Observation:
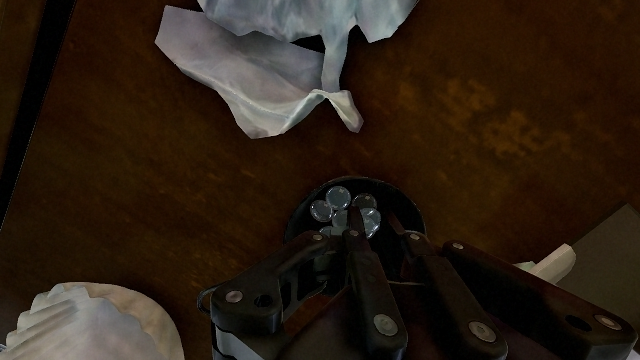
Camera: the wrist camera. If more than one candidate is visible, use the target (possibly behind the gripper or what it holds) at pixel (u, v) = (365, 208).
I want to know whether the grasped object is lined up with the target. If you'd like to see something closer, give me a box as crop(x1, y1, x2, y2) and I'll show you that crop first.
crop(310, 160, 410, 260)
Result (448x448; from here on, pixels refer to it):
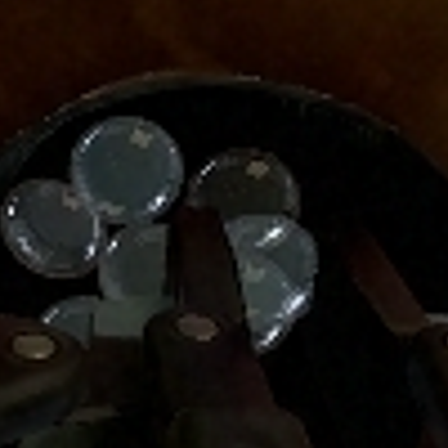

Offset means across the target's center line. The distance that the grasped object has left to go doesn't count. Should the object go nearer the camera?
Yes

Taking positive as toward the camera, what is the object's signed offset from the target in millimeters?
-2.4 mm

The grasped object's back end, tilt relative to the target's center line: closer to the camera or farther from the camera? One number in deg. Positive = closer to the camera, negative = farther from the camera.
-5

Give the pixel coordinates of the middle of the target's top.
x=246, y=215

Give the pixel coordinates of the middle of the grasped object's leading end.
x=255, y=261

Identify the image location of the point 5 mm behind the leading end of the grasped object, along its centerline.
x=260, y=278

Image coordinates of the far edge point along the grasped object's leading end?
x=270, y=308

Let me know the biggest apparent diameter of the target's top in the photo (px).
70 px

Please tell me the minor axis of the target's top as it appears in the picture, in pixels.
64 px

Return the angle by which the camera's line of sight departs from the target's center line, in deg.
24°

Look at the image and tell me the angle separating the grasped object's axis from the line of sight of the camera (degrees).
31°

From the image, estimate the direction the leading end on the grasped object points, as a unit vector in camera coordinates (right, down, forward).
[0.04, -0.37, 0.93]

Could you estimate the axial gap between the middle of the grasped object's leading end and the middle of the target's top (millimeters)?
12.1 mm

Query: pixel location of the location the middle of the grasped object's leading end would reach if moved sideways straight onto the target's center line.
x=256, y=246

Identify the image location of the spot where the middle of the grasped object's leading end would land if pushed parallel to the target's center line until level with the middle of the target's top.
x=246, y=229

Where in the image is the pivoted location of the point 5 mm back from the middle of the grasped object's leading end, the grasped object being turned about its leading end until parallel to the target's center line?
x=260, y=275
